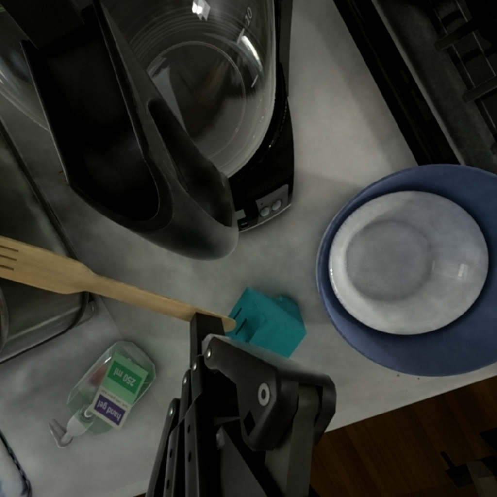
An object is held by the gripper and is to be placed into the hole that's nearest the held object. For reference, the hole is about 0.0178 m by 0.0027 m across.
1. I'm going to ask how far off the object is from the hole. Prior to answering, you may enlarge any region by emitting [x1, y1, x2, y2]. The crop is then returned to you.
[160, 290, 260, 390]
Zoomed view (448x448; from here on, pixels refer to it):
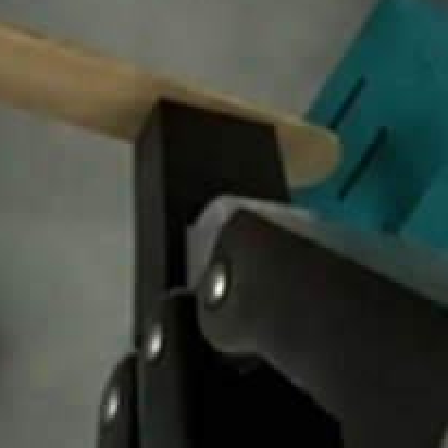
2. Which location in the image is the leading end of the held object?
(332, 168)
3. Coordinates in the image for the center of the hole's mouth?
(362, 165)
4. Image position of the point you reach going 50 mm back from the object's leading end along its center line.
(86, 92)
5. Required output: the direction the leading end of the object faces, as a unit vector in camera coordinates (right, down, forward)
[0.78, 0.43, 0.45]
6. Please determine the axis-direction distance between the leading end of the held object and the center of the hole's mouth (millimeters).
6.0 mm
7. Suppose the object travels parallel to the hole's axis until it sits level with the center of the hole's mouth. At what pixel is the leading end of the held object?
(358, 175)
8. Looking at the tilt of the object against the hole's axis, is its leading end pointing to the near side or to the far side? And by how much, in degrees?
far side, 1°
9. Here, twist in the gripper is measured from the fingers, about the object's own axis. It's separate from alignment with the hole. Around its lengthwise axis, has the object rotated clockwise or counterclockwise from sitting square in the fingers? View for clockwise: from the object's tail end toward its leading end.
clockwise
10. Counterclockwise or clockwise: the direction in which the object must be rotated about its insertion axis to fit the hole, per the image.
counterclockwise
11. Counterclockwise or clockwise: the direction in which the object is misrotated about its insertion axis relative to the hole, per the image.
clockwise
